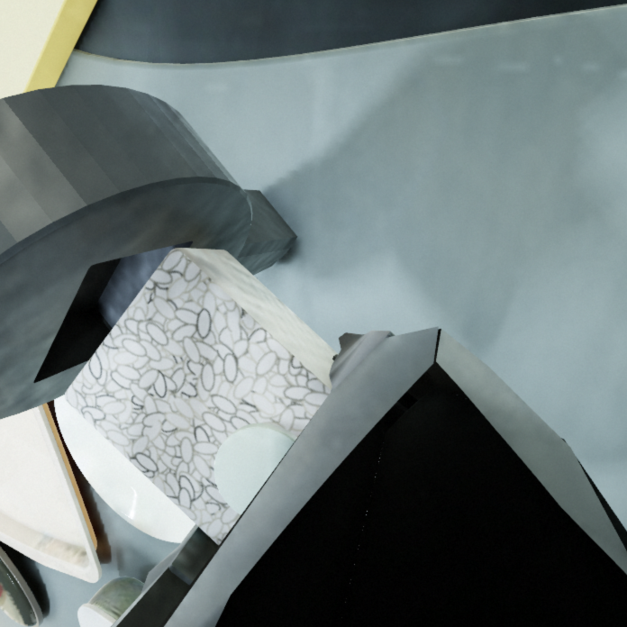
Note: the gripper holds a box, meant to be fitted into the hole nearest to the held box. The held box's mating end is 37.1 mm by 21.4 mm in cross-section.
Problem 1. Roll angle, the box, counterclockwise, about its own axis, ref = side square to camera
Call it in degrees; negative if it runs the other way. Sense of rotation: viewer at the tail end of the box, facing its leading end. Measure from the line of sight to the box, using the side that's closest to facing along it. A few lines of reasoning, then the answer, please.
Across its leading end, its midline runs from (96, 382) to (201, 245)
Square to the camera, that would run from (73, 386) to (212, 253)
So it's rolled about 27° counterclockwise
=> 27
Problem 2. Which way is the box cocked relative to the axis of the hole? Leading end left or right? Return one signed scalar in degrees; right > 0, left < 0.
-8
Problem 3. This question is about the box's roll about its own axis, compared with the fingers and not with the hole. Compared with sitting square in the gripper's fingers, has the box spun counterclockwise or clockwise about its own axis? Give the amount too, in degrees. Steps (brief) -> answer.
Across its leading end, its midline runs from (96, 382) to (201, 245)
Square in the fingers, that would run from (102, 379) to (196, 245)
So it's rolled about 6° clockwise
=> 6 degrees clockwise
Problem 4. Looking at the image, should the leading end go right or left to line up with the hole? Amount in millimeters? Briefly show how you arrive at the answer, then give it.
Leading end at (146, 317), hole at (110, 314)
Gap along the axis ≈ 4.7 mm
Pushed straight in, it lands at (131, 299)
Its miss has a component of 25.9 px right
Scale that way ≈ 5.26 px/mm
Offset = 25.9 / 5.26 = 4.9 mm
=> 4.9 mm left
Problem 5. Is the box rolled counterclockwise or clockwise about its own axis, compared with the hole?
Clockwise
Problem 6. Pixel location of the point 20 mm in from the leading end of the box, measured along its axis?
(219, 386)
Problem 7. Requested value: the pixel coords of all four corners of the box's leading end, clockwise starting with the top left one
(173, 243), (223, 246), (126, 370), (59, 397)
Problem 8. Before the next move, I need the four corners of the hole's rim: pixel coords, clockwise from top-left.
(90, 265), (194, 240), (123, 345), (32, 384)
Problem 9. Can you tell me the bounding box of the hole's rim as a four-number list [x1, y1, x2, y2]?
[32, 240, 194, 384]
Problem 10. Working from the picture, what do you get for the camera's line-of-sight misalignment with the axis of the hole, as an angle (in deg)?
70
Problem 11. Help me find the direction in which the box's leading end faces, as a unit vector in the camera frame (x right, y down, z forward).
[-0.73, -0.68, 0.03]
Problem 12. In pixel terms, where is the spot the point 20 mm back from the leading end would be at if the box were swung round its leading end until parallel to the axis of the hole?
(208, 396)
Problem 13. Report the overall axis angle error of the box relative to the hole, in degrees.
8
